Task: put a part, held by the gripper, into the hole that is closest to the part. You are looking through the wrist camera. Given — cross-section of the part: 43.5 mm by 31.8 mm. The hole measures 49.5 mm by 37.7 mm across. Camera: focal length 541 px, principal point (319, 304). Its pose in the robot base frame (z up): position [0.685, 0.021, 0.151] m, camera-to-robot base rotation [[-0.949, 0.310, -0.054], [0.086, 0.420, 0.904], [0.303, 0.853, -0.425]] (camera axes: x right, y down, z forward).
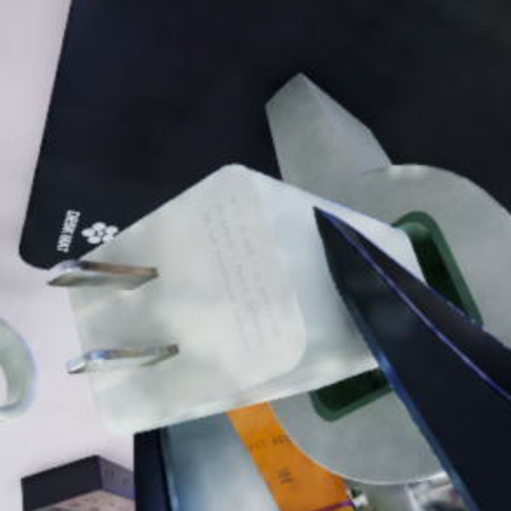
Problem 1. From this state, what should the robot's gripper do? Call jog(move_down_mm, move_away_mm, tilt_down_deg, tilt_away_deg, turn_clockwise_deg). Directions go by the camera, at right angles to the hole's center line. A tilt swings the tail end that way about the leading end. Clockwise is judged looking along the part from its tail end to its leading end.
jog(-0.1, -0.4, -7, 11, -7)

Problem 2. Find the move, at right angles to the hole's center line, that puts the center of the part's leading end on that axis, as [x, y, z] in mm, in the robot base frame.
[-0.3, -0.2, 0.2]

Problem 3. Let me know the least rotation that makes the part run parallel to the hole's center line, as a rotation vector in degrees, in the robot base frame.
[10, 7, 3]

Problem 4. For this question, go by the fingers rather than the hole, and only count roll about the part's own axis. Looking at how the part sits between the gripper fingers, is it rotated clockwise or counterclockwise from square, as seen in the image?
Clockwise

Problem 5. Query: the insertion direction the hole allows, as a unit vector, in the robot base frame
[-0.55, 0.83, 0.00]
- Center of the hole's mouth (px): (371, 317)
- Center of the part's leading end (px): (351, 311)
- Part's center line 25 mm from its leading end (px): (303, 310)
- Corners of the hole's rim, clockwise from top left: (288, 302), (420, 212), (480, 336), (325, 417)
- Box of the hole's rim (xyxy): [288, 212, 480, 417]
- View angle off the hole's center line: 32.8 deg
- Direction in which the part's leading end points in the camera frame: [0.47, 0.02, 0.88]

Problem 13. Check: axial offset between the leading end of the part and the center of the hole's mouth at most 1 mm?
No
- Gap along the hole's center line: 0.94 cm
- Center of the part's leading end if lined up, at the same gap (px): (352, 311)
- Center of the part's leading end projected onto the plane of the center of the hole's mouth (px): (370, 317)
